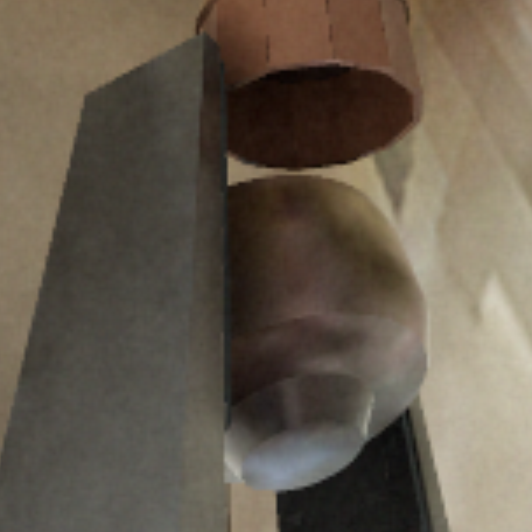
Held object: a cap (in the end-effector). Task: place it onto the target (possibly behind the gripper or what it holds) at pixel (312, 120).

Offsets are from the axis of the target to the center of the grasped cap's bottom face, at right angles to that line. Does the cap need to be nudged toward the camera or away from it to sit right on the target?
Toward it
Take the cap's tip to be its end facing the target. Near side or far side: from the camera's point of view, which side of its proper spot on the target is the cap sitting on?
Far side
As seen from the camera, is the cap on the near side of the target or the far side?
far
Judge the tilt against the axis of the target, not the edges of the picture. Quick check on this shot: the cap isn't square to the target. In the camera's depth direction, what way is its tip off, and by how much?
Away from the camera, 16°
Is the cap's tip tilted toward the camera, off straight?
No.
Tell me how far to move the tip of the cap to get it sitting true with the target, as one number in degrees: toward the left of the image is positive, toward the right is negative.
-9°
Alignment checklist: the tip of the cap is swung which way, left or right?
left
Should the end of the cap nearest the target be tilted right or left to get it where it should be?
right
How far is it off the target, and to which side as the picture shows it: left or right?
10 mm to the left
